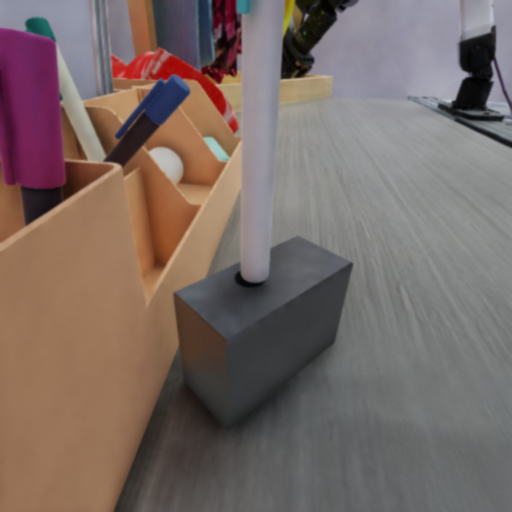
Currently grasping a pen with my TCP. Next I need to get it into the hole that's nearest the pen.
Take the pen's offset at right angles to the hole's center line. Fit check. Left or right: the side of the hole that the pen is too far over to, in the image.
Right
